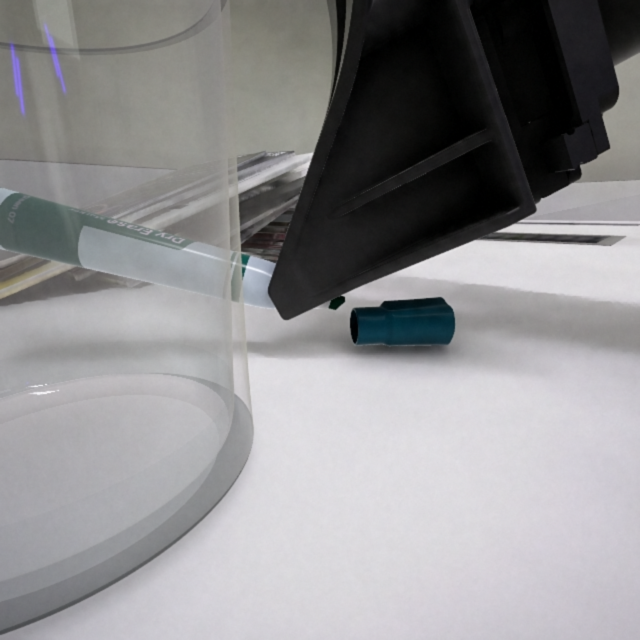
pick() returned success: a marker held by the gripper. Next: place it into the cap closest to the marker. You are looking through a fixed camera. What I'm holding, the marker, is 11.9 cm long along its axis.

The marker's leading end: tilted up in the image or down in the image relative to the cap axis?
down
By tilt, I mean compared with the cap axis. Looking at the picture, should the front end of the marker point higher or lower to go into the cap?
higher
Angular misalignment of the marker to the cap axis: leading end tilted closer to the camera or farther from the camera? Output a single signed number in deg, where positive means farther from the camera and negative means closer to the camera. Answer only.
-1
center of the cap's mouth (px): (354, 326)
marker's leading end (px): (343, 302)
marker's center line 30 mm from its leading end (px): (261, 281)
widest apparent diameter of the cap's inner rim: 34 px
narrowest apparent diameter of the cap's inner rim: 8 px
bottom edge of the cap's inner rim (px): (354, 343)
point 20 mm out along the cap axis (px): (299, 329)
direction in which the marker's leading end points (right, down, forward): [0.96, 0.23, 0.12]
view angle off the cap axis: 77°
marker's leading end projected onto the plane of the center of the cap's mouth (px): (354, 302)
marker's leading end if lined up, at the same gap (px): (343, 327)
